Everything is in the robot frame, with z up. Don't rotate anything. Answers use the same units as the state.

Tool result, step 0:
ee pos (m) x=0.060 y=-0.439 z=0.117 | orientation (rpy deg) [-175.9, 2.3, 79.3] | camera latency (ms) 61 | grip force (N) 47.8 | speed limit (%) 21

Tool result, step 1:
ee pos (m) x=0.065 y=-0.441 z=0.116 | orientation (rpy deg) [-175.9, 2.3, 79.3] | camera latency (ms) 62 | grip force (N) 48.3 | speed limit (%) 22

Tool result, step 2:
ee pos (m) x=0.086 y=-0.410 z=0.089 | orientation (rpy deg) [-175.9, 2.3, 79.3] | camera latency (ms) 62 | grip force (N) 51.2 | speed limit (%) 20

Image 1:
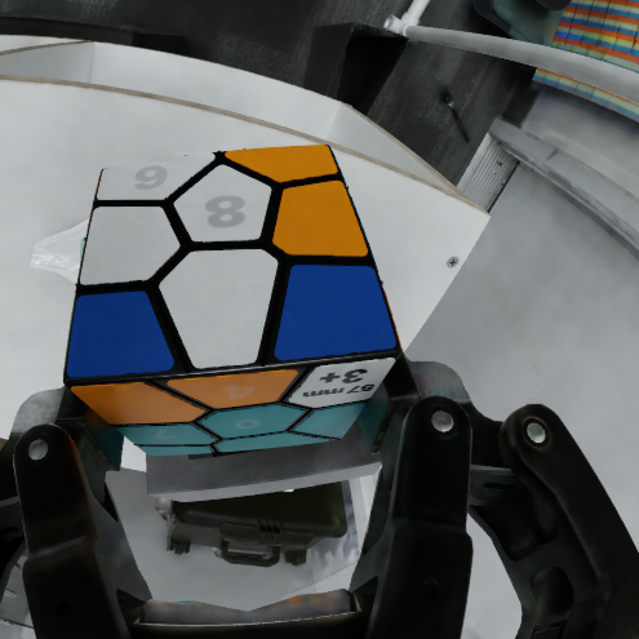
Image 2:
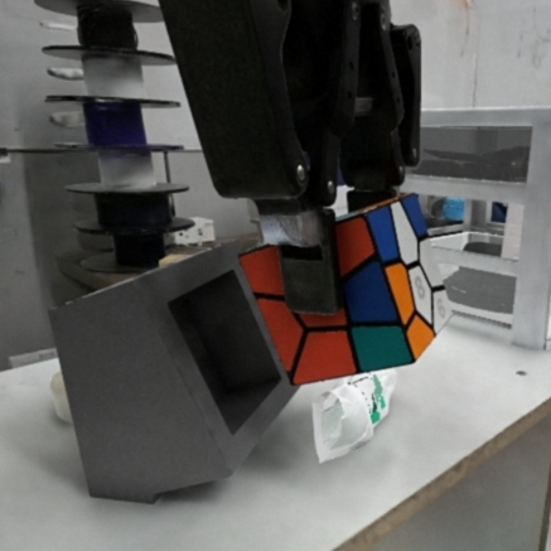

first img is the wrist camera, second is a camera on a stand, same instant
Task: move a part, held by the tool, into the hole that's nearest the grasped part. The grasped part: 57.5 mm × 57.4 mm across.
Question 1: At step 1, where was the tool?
x=0.065 y=-0.441 z=0.116

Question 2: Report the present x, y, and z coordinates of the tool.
x=0.086 y=-0.410 z=0.089
